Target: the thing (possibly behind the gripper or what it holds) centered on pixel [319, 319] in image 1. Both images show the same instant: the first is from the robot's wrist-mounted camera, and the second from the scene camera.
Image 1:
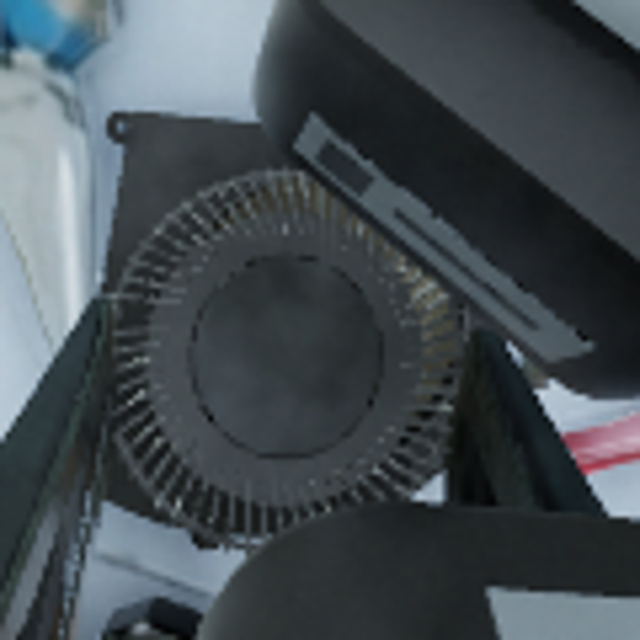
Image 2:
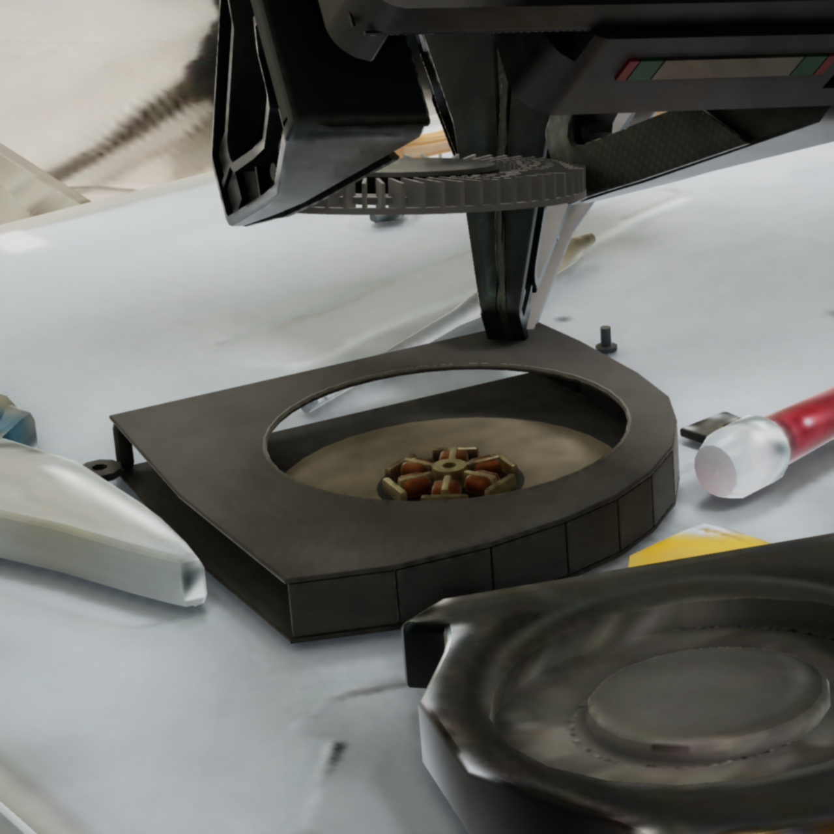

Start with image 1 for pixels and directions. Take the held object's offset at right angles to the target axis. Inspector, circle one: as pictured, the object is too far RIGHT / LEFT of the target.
Left

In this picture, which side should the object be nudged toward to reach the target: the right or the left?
It should be nudged toward the right.

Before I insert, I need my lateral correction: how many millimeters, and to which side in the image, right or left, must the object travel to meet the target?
3.0 mm, right

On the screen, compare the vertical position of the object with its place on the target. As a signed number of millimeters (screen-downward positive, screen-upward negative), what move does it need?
+2.9 mm

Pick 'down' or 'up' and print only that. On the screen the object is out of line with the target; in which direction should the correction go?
down

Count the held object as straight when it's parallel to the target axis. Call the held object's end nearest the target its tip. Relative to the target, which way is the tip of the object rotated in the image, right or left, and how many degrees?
Left, 9.2 degrees

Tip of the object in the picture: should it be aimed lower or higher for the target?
higher
